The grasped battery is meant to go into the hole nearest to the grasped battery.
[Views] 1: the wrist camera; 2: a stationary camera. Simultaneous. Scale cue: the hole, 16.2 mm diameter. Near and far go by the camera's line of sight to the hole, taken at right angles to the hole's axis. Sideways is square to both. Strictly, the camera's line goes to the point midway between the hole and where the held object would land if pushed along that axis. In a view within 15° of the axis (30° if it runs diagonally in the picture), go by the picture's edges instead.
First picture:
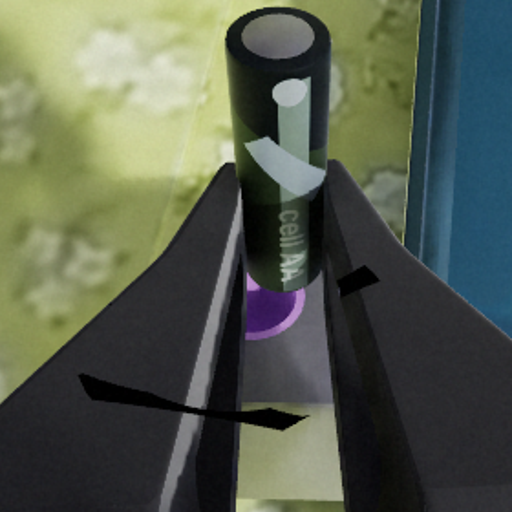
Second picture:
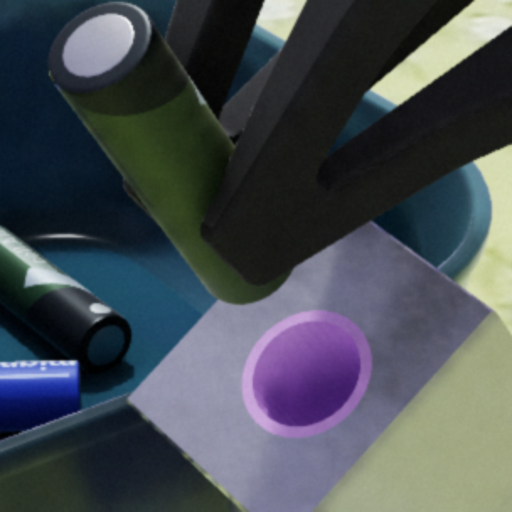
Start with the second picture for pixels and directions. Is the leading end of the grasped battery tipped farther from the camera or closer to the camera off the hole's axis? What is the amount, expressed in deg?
Closer, 3°
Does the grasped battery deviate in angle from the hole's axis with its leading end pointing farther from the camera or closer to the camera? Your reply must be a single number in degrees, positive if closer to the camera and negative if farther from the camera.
3
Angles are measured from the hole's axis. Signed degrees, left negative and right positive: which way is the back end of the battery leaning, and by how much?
+3°
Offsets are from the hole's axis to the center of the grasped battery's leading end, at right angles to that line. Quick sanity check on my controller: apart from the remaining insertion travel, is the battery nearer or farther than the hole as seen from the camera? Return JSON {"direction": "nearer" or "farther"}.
{"direction": "farther"}
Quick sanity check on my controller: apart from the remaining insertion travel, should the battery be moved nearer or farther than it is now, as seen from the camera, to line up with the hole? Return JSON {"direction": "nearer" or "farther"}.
{"direction": "nearer"}
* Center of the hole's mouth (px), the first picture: (254, 297)
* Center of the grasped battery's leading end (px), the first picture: (284, 266)
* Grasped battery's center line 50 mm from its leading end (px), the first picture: (278, 38)
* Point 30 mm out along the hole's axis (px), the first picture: (241, 189)
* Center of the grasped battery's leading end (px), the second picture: (254, 268)
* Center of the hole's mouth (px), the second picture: (305, 373)
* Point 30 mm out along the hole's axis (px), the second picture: (219, 274)
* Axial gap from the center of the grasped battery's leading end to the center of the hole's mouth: 16.0 mm
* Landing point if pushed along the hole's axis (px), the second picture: (298, 320)
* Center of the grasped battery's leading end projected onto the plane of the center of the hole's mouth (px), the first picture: (288, 319)
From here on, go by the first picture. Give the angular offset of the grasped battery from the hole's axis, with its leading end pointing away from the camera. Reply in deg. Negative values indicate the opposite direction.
4
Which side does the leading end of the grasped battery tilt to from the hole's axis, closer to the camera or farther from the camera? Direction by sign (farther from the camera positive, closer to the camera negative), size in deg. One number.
4
